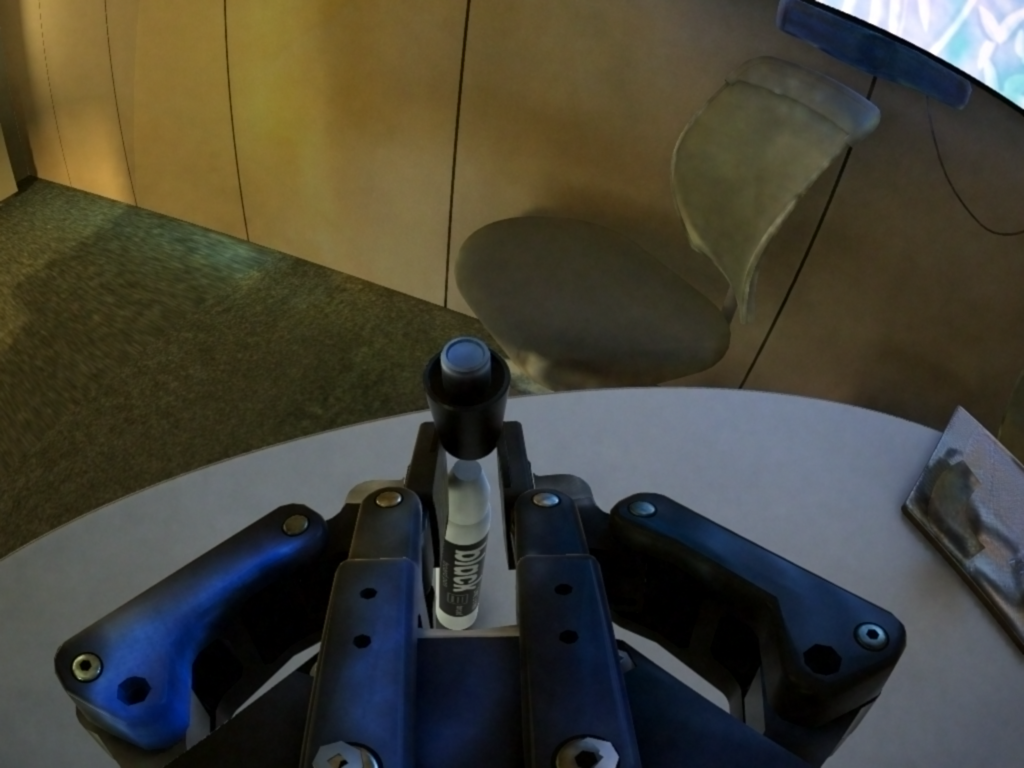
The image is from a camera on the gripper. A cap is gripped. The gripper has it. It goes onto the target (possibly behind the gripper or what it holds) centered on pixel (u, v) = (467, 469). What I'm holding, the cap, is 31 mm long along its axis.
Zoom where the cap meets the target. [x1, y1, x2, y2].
[370, 330, 610, 570]
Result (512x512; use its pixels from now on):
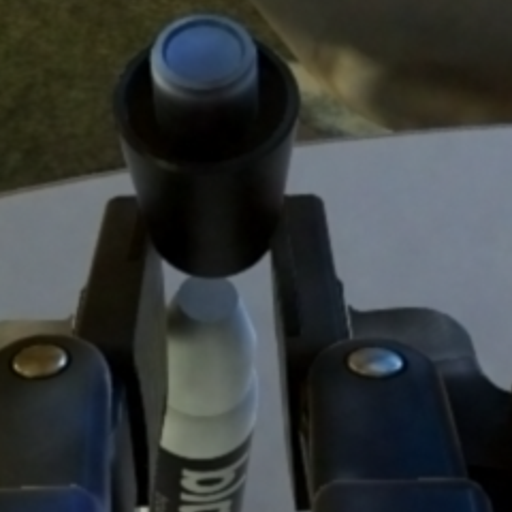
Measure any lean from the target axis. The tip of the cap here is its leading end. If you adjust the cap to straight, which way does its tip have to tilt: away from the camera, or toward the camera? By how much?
Toward the camera, 8 degrees
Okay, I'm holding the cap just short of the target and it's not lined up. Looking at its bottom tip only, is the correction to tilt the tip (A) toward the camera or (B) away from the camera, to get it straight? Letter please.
A
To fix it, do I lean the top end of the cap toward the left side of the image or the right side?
Right side
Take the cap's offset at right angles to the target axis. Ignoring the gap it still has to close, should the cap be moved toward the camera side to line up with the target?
No
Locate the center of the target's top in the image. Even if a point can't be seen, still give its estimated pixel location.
[207, 296]
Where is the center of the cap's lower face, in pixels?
[213, 224]
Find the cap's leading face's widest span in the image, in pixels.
131
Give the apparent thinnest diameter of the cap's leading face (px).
110
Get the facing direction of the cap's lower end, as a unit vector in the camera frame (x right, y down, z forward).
[-0.03, 0.63, 0.78]
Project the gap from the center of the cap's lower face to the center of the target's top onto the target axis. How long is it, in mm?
16.9 mm
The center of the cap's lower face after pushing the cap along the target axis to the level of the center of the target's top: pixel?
[205, 309]
